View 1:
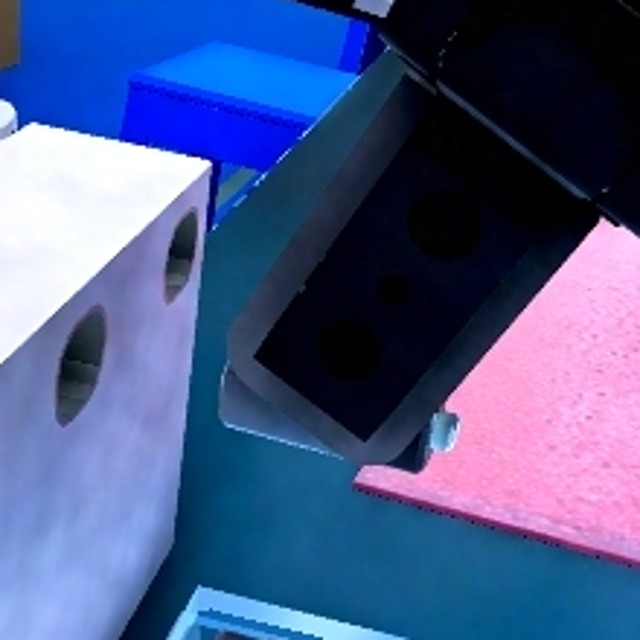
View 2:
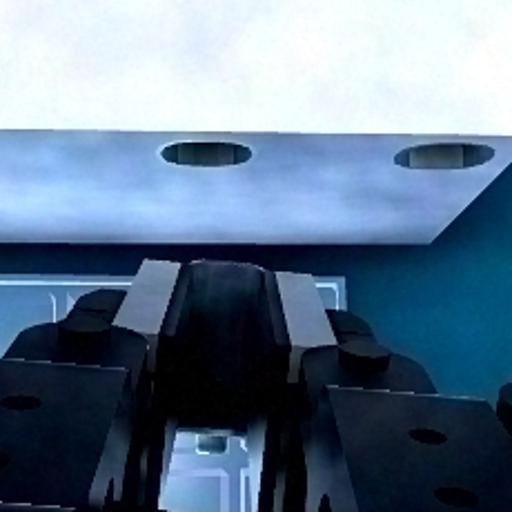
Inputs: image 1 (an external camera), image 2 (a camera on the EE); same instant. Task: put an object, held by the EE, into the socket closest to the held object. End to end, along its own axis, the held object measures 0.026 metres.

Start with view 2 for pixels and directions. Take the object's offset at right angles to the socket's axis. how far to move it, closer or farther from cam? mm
farther, 1.5 mm
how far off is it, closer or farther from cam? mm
closer, 1.5 mm
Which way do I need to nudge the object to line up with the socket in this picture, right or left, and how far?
Left, 2.9 mm
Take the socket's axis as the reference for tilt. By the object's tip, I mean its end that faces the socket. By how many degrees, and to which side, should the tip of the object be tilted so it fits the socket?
5.5° to the left
